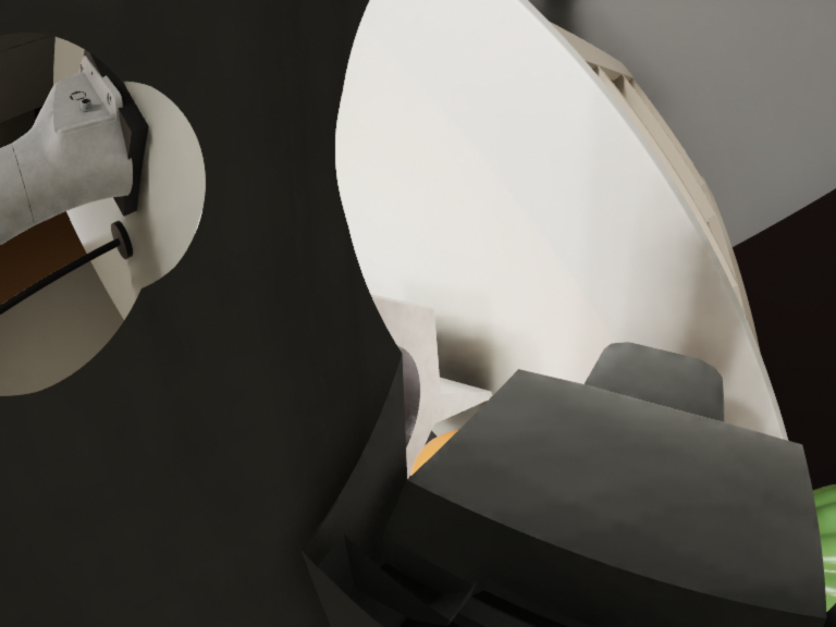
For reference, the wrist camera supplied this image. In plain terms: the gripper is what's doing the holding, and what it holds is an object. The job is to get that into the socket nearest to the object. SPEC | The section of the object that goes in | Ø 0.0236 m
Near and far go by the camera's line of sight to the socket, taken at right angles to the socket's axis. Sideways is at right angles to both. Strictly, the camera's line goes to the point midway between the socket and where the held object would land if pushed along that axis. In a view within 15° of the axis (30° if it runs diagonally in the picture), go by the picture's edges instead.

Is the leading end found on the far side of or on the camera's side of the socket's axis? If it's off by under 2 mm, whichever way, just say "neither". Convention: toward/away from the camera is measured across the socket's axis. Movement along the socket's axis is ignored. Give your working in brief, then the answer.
Leading end at [418, 463], socket at [376, 423]
Gap along the axis ≈ 4.7 mm
Pushed straight in, it lands at [398, 455]
Its miss has a component of 33.0 px away from the camera
Scale that way ≈ 2.61 px/mm
Offset = 33.0 / 2.61 = 12.6 mm
Final answer: far side
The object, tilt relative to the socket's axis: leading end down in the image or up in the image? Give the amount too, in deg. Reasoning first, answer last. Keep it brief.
Leading end at [418, 463]
10 mm back along its center line: [463, 480]
If it were straight, that would be at [463, 480]
The difference has a component of 0.2 px up in the image
At about 5.21 px/mm, that's 0.2 / 5.21 = 0.0 mm
Its tail end leans asin(0.0 / 10) = 0° that way
Final answer: 0°
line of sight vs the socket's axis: 58°
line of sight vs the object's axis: 66°
